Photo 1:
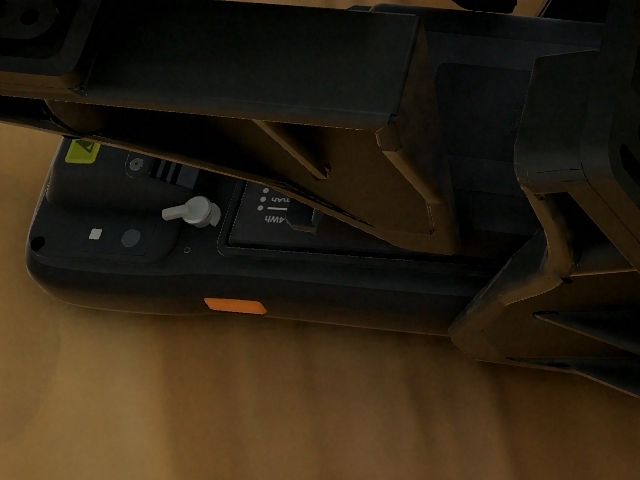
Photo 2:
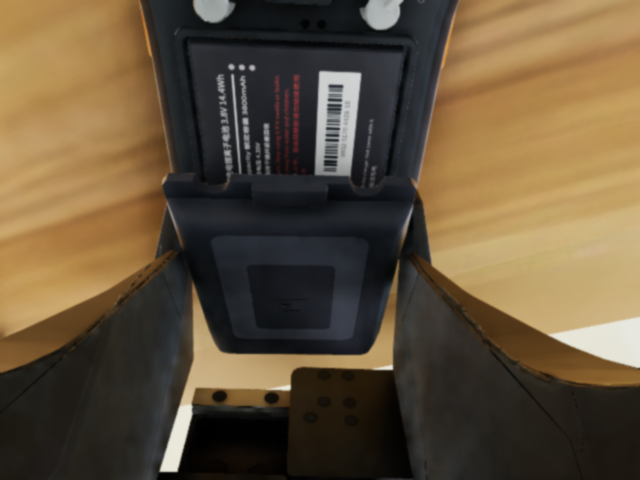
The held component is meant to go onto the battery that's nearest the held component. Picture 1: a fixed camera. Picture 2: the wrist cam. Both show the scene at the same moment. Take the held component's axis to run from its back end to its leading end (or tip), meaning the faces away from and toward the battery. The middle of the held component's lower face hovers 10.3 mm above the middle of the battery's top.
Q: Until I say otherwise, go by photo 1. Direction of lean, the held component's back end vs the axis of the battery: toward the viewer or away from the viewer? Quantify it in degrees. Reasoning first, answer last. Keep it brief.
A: If it were straight, the held component would be seen about 37° from end-on
It's seen about 34° from end-on
Its back end leans 37 - 34 = 3° toward the viewer, so its leading end points away from the viewer
Answer: toward, 3°
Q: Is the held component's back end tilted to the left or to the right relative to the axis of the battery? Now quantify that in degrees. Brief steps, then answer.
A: Leading end at [519, 138]
10 mm back along its center line: [518, 112]
If it were straight, that would be at [510, 111]
The difference has a component of 6.5 px to the right
At about 4.84 px/mm, that's 6.5 / 4.84 = 1.3 mm
Its back end leans asin(1.3 / 10) = 7° that way, so its leading end points to the left
Answer: right, 7°
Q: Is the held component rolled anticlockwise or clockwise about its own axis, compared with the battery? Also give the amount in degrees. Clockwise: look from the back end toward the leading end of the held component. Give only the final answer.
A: anticlockwise, 1°
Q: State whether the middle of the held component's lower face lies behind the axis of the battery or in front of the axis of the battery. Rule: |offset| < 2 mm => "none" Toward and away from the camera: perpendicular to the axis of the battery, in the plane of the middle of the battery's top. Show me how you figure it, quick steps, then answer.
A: Photo 1: leading end at [519, 138], battery at [399, 157]
Photo 2: leading end at [293, 274], battery at [296, 174]
Let g be the gap along the axis, d the offset away from photo 1's camera, and s the offset to the right in photo 1
s ≈ 26.0 mm
In photo 1 it looks -7.0 mm out along the axis: 0.61 g + 0.79 d - 0.05 s = -7.0
In photo 2 it looks 29.7 mm out along the axis: 0.64 g - 0.4 d + 0.66 s = 29.7
Solving: g = 10.2 mm, d = -15.1 mm
Answer: in front
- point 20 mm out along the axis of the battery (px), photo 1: [376, 106]
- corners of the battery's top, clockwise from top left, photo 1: [283, 64], [578, 74], [535, 265], [224, 238]
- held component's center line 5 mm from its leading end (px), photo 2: [292, 289]
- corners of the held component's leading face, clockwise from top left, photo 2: [159, 171], [419, 176], [376, 338], [213, 336]
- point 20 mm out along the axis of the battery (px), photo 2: [293, 226]
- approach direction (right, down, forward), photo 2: [0.00, -0.73, 0.69]
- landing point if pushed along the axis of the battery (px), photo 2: [294, 249]
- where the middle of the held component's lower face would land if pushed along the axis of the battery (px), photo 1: [528, 165]
